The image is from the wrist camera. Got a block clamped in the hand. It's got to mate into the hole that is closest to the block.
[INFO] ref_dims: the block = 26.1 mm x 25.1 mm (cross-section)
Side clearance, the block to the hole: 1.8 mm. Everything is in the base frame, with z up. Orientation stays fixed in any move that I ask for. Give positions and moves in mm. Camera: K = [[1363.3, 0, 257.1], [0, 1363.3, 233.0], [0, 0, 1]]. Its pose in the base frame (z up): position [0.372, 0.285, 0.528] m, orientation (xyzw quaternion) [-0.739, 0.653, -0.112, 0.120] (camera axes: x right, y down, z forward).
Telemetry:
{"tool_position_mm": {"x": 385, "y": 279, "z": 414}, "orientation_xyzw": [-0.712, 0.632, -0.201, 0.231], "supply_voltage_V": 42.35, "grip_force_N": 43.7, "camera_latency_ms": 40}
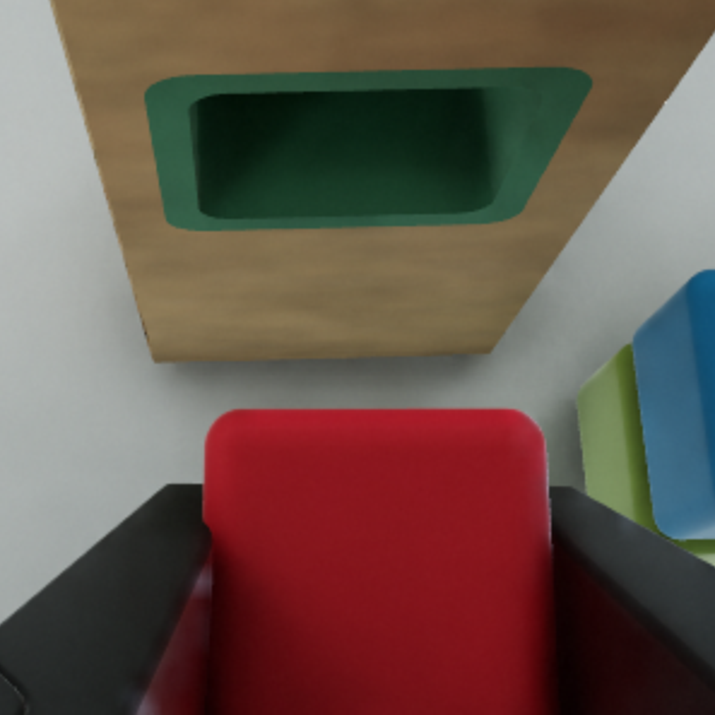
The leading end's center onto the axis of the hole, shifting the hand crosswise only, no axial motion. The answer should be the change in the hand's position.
{"x": 0, "y": -1, "z": -3}
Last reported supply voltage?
42.35 V
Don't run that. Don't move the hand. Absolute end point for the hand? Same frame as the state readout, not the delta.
{"x": 385, "y": 279, "z": 414}
